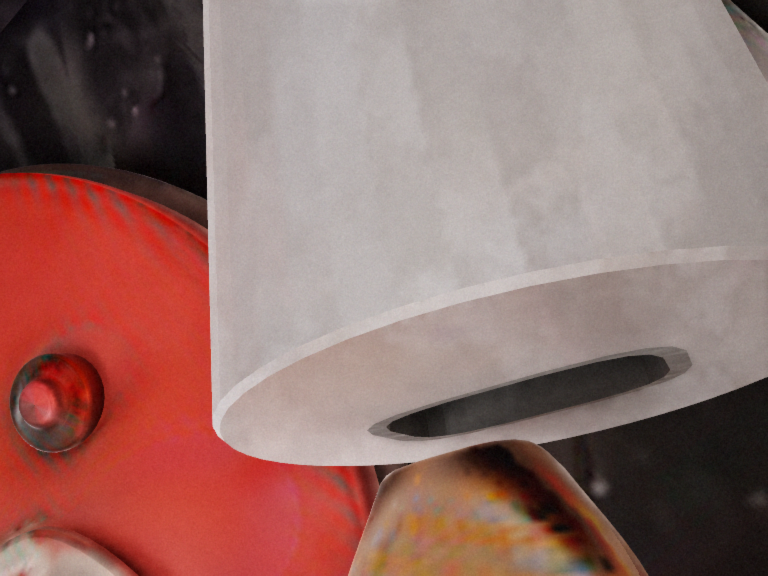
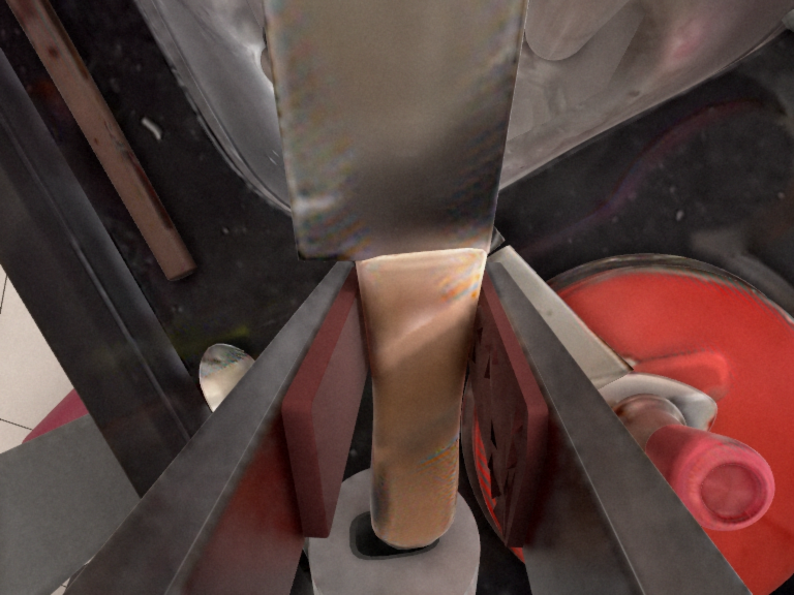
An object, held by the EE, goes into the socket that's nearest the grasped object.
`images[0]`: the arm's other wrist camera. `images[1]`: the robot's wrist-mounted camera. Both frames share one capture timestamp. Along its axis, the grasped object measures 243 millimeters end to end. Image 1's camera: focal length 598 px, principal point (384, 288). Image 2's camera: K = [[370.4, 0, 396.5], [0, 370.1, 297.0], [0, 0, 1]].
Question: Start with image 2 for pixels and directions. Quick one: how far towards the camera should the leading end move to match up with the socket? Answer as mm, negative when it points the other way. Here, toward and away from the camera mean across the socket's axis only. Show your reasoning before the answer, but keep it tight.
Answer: Image 2: leading end at (411, 528), socket at (394, 531)
Image 1: leading end at (469, 467), socket at (522, 402)
Let g be the gap along the axis, d the offset away from image 2's camera, and s the offset to the right in image 2
s ≈ 6.1 mm
In image 2 it looks 0.6 mm out along the axis: 0.57 g + 0.82 d - 0.03 s = 0.6
In image 1 it looks 5.0 mm out along the axis: 0.98 g + 0.21 d + 0.03 s = 5.0
Solving: g = 5.5 mm, d = -2.9 mm
So: -2.9
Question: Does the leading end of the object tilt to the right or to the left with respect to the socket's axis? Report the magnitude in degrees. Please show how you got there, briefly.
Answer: Leading end at (411, 528)
50 mm back along its center line: (412, 451)
If it were straight, that would be at (412, 415)
The difference has a component of 0.7 px to the left
At about 3.53 px/mm, that's 0.7 / 3.53 = 0.2 mm
Its rear end leans asin(0.2 / 50) = 0° that way
So: 0°
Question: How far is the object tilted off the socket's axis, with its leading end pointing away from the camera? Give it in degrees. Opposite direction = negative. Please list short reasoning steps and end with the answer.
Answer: Leading end at (411, 528)
50 mm back along its center line: (412, 451)
If it were straight, that would be at (412, 415)
The difference has a component of 31.4 px nearer to the camera
At about 2.58 px/mm, that's 31.4 / 2.58 = 12.2 mm
Its rear end leans asin(12.2 / 50) = 14° that way, so its leading end points further from the camera
So: 14
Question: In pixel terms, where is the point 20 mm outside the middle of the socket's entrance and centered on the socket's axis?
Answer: (393, 492)
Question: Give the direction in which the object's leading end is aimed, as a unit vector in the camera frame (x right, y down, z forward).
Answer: [0.02, 0.79, 0.61]
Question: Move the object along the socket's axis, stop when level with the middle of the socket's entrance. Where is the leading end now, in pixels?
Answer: (411, 539)
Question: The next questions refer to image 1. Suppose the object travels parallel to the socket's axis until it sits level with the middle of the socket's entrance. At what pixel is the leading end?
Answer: (458, 410)
